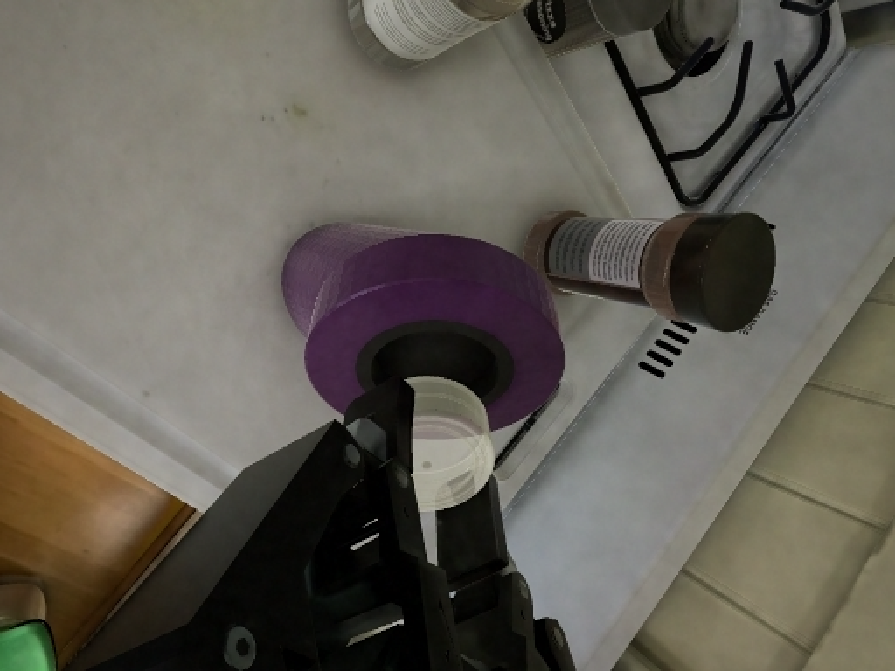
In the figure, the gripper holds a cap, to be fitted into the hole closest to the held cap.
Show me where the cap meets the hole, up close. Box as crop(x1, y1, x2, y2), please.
crop(290, 240, 560, 510)
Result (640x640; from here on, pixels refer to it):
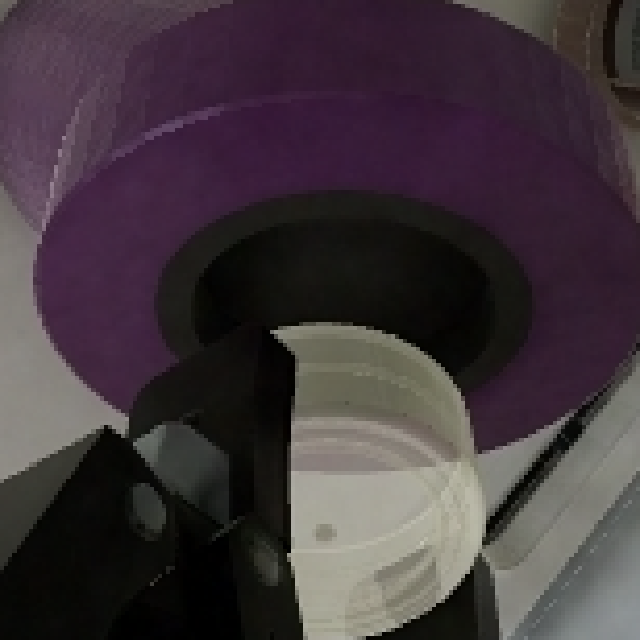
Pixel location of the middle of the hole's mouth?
[344, 318]
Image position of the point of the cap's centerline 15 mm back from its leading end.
[323, 519]
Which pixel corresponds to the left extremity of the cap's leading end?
[166, 449]
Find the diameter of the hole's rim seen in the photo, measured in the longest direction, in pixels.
307 px
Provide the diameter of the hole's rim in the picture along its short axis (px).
186 px
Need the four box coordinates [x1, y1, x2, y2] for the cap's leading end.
[166, 323, 469, 553]
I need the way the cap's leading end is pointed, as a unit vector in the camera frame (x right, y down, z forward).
[-0.07, -0.53, 0.85]
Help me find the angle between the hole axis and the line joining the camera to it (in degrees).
52 deg
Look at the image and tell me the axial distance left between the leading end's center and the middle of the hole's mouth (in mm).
22.7 mm
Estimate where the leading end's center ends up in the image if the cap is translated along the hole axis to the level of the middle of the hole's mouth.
[323, 321]
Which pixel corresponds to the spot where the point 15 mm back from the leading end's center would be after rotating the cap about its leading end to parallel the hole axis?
[317, 539]
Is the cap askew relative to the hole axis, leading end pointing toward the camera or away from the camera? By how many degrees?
Away, 17 deg
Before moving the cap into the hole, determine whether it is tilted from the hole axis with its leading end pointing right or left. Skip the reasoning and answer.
Left
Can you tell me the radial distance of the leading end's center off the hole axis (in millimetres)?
3.5 mm
